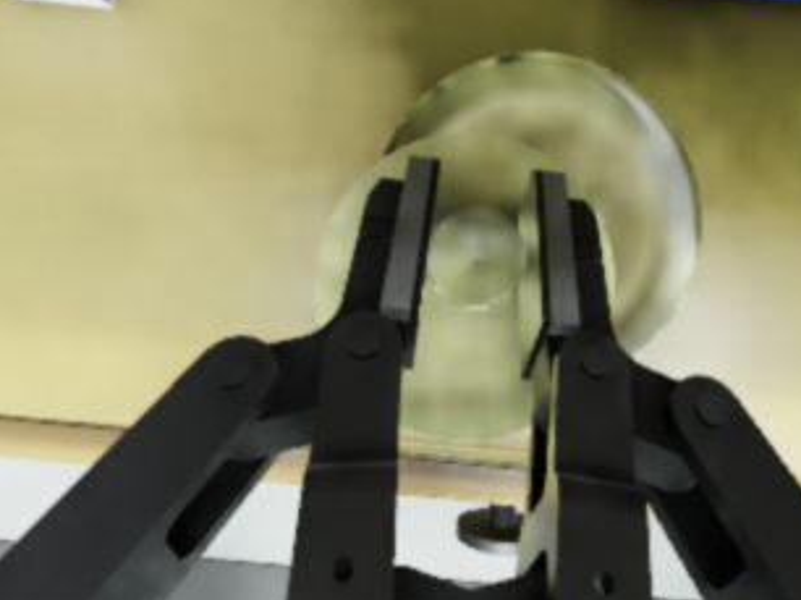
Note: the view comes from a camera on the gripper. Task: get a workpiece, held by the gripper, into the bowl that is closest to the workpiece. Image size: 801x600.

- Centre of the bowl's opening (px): (535, 208)
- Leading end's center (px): (468, 274)
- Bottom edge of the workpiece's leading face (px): (467, 441)
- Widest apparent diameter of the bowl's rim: 312 px
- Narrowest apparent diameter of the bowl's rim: 303 px
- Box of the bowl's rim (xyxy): [382, 62, 687, 371]
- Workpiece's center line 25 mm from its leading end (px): (475, 258)
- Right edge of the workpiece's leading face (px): (614, 275)
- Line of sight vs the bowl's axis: 8°
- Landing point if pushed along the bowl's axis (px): (468, 274)
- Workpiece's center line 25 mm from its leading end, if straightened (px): (468, 274)
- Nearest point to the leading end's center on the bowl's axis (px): (539, 204)
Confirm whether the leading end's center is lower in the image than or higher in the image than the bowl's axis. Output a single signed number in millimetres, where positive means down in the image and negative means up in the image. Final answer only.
17.4
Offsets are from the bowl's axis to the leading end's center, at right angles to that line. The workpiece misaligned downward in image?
Yes
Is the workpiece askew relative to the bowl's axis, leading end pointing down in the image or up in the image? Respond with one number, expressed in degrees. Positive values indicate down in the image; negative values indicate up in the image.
7
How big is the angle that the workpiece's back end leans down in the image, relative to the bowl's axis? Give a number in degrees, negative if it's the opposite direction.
-7
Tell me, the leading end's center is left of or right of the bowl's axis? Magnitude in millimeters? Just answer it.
Left, 18.0 mm
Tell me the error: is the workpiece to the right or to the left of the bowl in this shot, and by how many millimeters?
To the left, 18.0 millimeters
